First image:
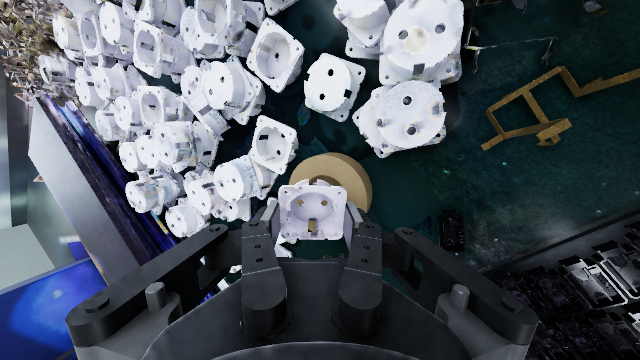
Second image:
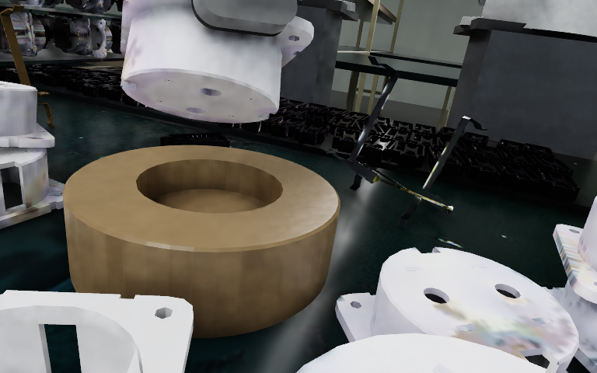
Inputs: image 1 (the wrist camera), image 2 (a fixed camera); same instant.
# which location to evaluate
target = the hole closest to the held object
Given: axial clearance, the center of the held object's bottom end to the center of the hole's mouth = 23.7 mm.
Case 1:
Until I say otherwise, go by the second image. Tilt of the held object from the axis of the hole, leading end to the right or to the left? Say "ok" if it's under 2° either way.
Left
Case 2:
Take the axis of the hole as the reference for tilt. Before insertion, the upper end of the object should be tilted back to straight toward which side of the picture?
Left
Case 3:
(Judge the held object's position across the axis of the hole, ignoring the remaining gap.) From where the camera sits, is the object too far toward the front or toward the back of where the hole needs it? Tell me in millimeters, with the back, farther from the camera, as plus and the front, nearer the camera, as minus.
-1.3 mm
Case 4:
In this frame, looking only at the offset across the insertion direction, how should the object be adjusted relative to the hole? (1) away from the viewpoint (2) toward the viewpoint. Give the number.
1
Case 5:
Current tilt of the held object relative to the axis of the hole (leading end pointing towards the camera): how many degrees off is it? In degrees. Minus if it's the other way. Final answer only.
27
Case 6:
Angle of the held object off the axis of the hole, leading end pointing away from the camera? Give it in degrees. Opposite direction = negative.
-27
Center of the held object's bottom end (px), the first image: (312, 201)
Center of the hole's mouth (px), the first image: (324, 197)
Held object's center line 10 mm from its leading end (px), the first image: (312, 208)
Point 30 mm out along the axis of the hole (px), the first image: (309, 209)
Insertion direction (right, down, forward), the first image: [0.41, -0.22, 0.89]
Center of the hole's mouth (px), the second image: (212, 182)
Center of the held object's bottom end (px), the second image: (202, 102)
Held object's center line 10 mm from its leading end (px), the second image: (206, 67)
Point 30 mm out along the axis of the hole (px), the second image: (218, 79)
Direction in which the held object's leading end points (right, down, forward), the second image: [-0.08, 0.99, -0.11]
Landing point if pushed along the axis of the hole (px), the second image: (199, 183)
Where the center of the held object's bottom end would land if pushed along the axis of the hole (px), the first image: (323, 193)
